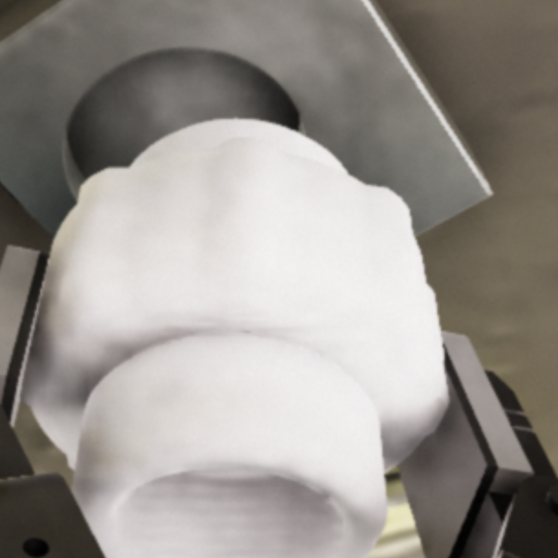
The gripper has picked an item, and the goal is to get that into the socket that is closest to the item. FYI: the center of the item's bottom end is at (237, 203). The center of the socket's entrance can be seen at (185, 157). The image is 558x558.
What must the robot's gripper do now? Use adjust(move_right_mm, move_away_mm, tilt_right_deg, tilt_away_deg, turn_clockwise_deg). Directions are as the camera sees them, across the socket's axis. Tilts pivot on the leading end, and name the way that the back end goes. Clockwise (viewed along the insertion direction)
adjust(-8.7, -5.5, 6, -8, 0)
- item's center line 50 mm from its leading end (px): (230, 439)
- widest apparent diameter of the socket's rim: 244 px
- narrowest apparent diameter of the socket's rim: 206 px
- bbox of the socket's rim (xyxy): [62, 47, 306, 254]
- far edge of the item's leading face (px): (244, 280)
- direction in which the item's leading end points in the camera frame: [0.04, -0.67, 0.74]
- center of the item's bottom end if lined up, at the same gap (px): (186, 182)
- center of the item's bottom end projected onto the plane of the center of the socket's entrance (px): (234, 178)
